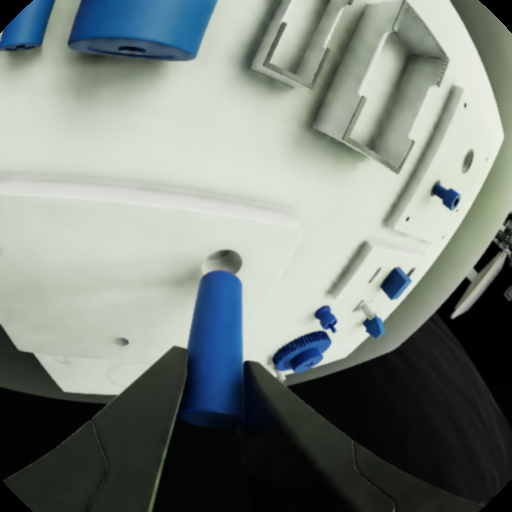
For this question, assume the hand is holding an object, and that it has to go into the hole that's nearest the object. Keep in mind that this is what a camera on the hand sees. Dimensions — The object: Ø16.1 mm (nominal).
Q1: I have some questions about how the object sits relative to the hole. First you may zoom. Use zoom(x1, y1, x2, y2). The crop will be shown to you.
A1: zoom(110, 220, 350, 460)
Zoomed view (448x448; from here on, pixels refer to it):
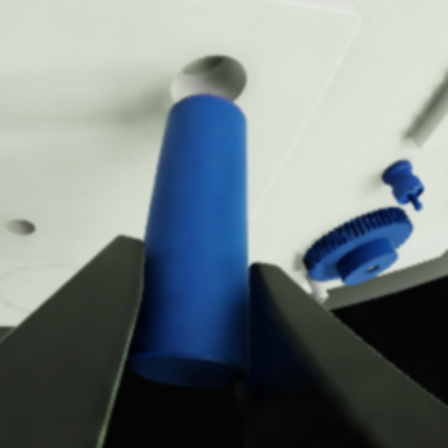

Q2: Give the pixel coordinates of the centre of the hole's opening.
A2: (209, 86)

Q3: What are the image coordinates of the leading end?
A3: (207, 124)

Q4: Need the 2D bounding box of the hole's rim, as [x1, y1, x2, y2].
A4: [171, 55, 246, 113]

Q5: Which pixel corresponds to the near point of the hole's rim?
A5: (201, 58)

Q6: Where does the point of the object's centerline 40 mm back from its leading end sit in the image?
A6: (191, 314)

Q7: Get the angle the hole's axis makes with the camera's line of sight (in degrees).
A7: 45 degrees

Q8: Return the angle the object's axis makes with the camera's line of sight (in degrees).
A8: 42 degrees

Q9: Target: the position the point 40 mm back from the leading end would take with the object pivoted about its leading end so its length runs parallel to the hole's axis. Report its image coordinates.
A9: (273, 314)

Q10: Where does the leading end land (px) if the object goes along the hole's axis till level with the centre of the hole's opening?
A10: (195, 86)

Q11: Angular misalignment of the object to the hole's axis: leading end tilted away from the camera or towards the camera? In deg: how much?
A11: Away, 10 degrees

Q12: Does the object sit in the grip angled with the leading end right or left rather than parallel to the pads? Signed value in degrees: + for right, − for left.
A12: 0

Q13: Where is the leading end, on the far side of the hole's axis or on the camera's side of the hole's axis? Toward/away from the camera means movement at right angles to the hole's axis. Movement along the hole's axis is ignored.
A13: Camera's side

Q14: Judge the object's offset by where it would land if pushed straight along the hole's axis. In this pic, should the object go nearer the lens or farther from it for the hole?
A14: Farther

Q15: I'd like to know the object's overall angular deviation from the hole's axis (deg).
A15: 18 degrees
